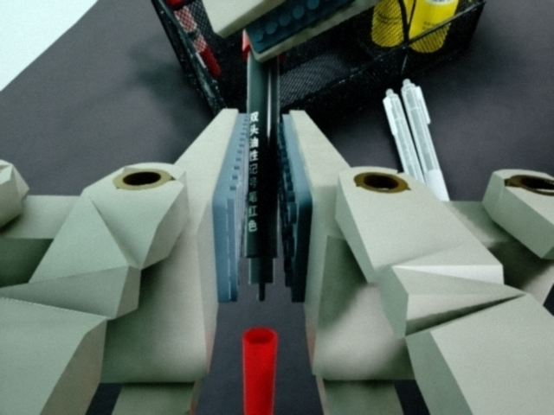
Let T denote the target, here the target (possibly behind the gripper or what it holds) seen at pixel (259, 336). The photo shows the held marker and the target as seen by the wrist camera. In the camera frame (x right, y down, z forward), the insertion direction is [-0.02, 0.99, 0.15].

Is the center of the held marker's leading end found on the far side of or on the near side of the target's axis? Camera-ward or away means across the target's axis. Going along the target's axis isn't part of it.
Near side
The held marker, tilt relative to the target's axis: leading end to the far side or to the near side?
Near side
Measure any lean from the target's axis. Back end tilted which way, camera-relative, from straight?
Away from the camera.
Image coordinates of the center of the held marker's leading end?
(261, 301)
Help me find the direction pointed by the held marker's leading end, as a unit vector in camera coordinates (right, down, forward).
[0.00, 0.96, -0.27]
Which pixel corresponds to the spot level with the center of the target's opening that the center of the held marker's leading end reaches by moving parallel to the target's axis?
(260, 347)
